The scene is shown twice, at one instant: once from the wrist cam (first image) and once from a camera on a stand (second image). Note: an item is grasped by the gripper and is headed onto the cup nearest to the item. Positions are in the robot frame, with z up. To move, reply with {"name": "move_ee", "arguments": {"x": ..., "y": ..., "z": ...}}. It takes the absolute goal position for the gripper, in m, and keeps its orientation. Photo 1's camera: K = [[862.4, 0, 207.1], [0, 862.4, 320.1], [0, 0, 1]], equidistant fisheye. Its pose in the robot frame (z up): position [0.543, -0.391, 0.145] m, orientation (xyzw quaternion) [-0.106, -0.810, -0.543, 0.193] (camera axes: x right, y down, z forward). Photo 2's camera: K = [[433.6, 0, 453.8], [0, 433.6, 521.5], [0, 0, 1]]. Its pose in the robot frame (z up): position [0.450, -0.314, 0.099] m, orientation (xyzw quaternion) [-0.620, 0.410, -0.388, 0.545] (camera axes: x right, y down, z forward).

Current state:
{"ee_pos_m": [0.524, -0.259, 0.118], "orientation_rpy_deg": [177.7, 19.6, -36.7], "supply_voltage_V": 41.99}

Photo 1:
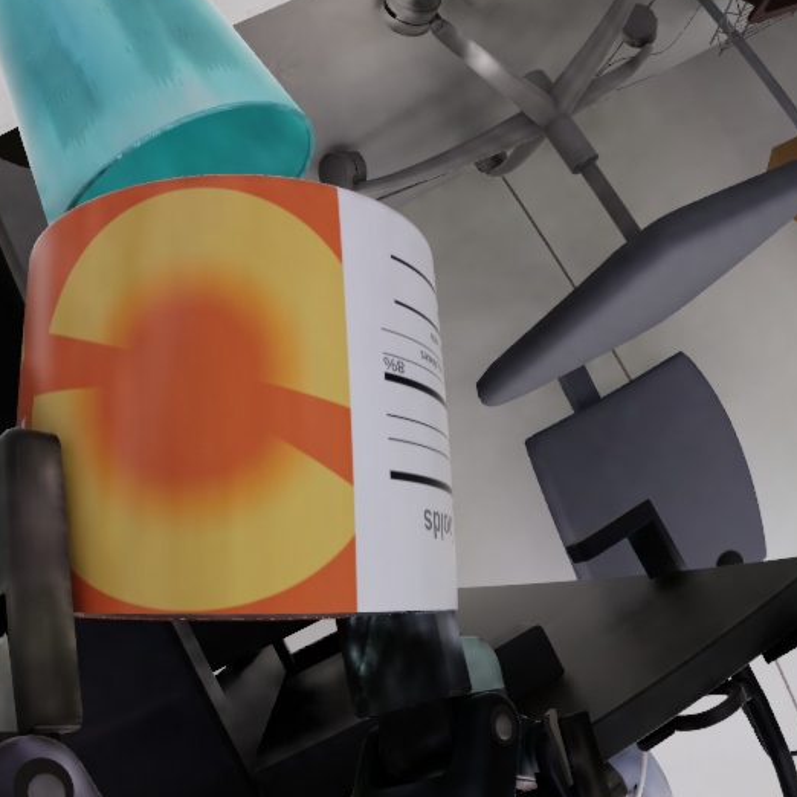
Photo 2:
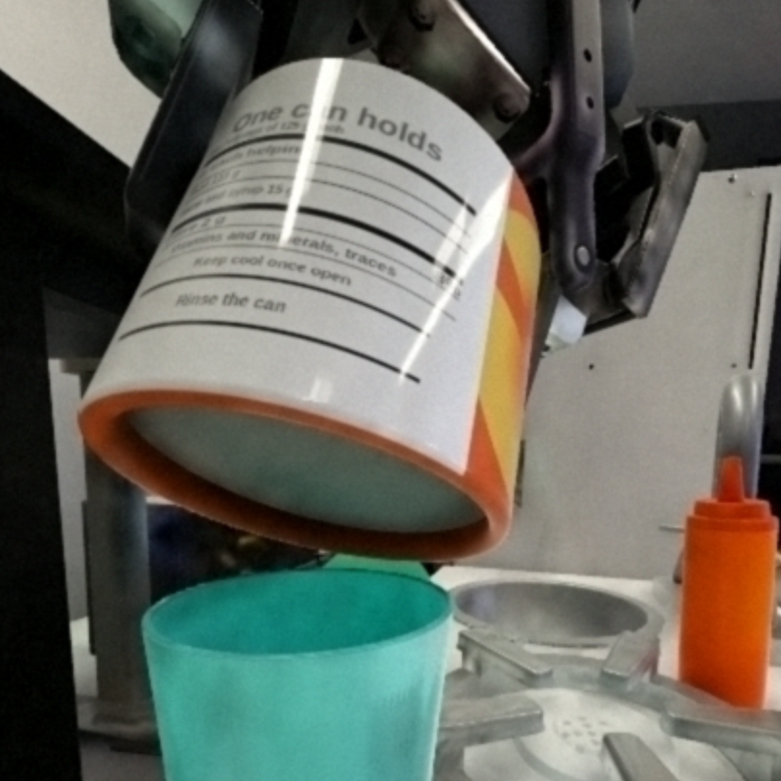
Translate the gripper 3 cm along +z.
{"name": "move_ee", "arguments": {"x": 0.524, "y": -0.259, "z": 0.148}}

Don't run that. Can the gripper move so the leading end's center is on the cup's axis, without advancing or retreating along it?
{"name": "move_ee", "arguments": {"x": 0.524, "y": -0.258, "z": 0.118}}
